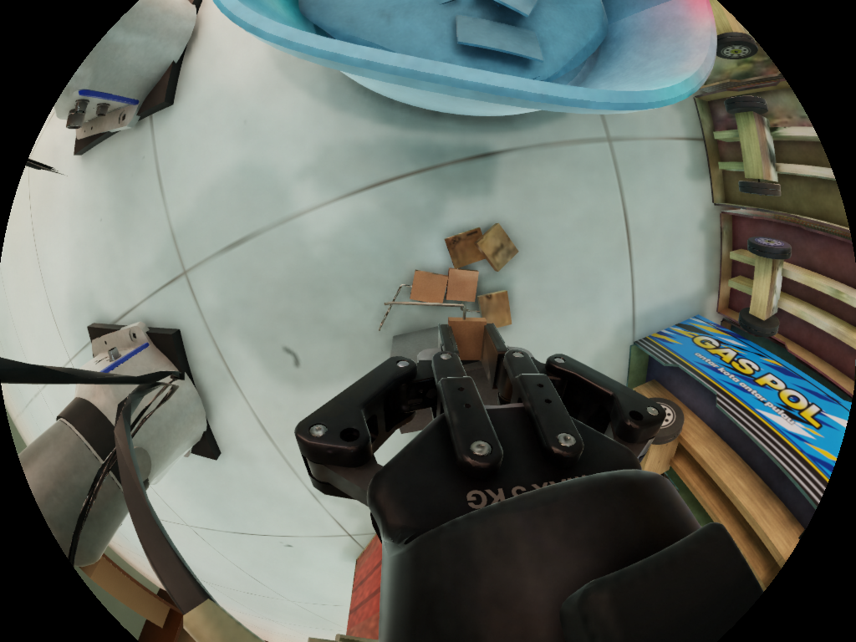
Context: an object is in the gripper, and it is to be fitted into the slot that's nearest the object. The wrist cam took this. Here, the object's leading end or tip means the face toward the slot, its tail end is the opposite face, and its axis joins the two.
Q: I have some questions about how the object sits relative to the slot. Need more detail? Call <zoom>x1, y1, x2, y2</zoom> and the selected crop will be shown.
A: <zoom>390, 270, 520, 400</zoom>
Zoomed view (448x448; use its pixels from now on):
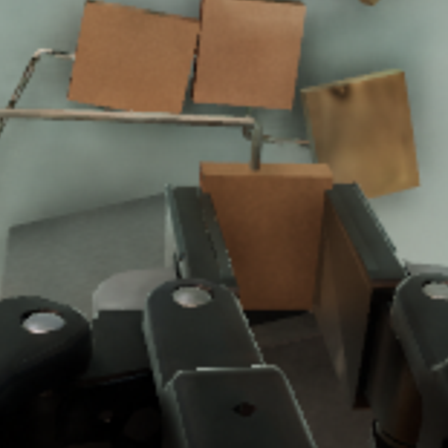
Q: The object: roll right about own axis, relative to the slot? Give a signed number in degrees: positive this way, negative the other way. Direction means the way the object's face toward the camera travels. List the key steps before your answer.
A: Across its leading end, its midline runs from (193, 301) to (314, 301)
Matched to the slot, that would run from (193, 302) to (314, 300)
So it's rolled about 1° left
Answer: -1
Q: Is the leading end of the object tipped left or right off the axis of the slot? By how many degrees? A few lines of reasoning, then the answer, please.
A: Leading end at (254, 301)
30 mm back along its center line: (269, 138)
If it were straight, that would be at (223, 139)
The difference has a component of 45.4 px right
At about 6.27 px/mm, that's 45.4 / 6.27 = 7.2 mm
Its tail end leans asin(7.2 / 30) = 14° that way, so its leading end points left
Answer: Left, 14°
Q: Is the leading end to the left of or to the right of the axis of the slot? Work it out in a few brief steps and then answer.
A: Leading end at (254, 301), slot at (243, 315)
Gap along the axis ≈ 4.8 mm
Pushed straight in, it lands at (258, 325)
Its miss has a component of 13.7 px right
Scale that way ≈ 5.72 px/mm
Offset = 13.7 / 5.72 = 2.4 mm
Answer: Right
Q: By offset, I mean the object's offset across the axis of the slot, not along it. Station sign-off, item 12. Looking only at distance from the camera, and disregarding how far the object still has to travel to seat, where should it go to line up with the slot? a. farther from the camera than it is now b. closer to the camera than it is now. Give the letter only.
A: a
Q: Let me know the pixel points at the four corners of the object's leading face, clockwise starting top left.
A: (191, 293), (311, 293), (317, 309), (195, 309)
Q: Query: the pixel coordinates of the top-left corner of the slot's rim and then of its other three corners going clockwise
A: (173, 318), (305, 289), (315, 311), (178, 342)
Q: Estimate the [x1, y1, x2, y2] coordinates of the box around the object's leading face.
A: [191, 293, 317, 309]
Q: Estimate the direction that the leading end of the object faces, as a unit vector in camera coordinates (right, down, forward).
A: [-0.03, 0.92, 0.39]
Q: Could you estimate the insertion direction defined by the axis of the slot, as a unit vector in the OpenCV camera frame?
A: [0.21, 0.92, 0.34]
